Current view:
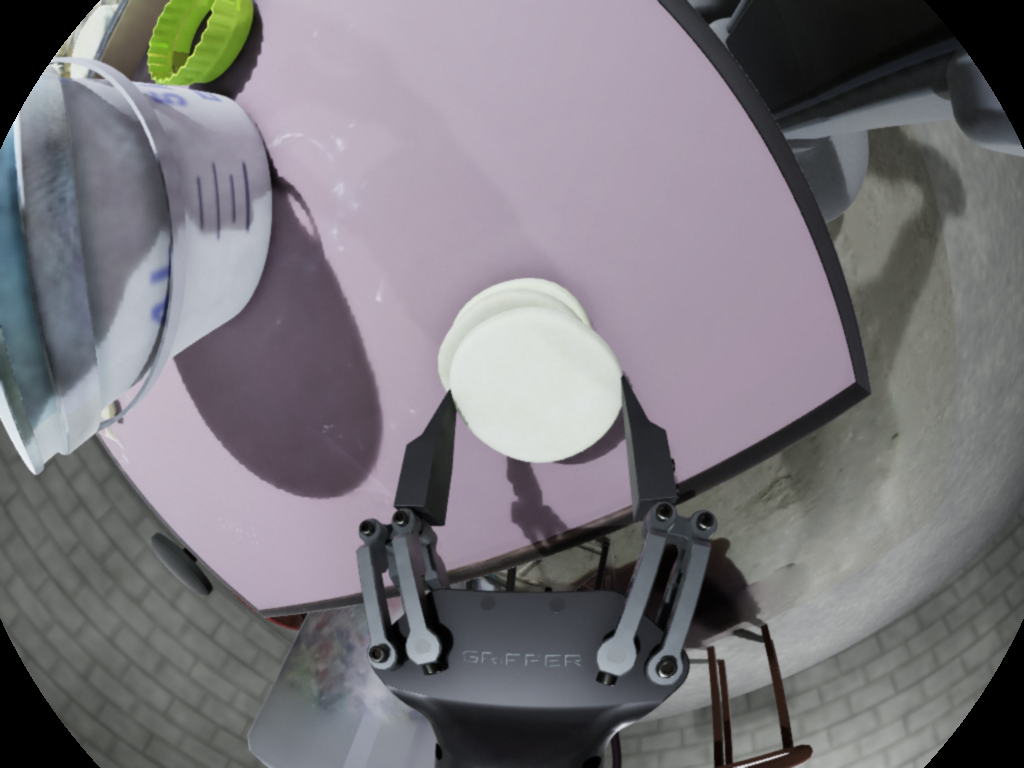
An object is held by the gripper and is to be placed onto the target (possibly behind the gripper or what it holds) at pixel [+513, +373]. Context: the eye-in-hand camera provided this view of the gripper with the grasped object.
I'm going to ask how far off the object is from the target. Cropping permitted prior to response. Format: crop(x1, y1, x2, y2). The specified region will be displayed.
crop(380, 160, 690, 470)
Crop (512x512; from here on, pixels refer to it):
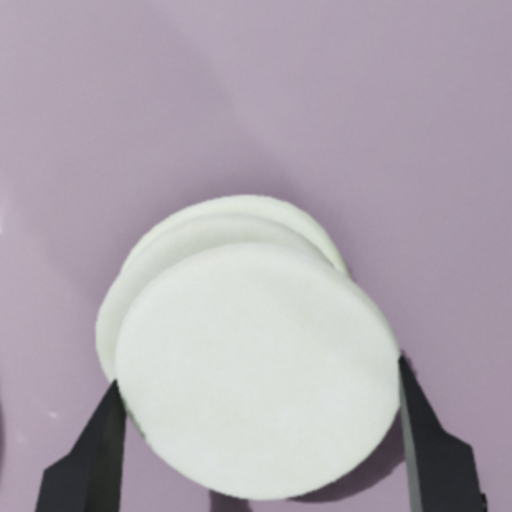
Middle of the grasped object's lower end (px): [258, 373]
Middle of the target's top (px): [220, 352]
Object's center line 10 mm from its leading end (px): [256, 393]
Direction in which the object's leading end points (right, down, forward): [0.11, -0.49, 0.86]
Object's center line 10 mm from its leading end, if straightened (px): [254, 392]
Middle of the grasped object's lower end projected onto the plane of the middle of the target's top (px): [261, 359]
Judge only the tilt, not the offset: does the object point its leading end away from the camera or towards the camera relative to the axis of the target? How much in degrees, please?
1.5° towards
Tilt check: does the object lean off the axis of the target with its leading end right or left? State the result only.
Left
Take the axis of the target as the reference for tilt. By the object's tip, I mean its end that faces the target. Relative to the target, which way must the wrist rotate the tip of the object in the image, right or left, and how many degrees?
Right, 3.0 degrees
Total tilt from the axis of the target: 3.3°
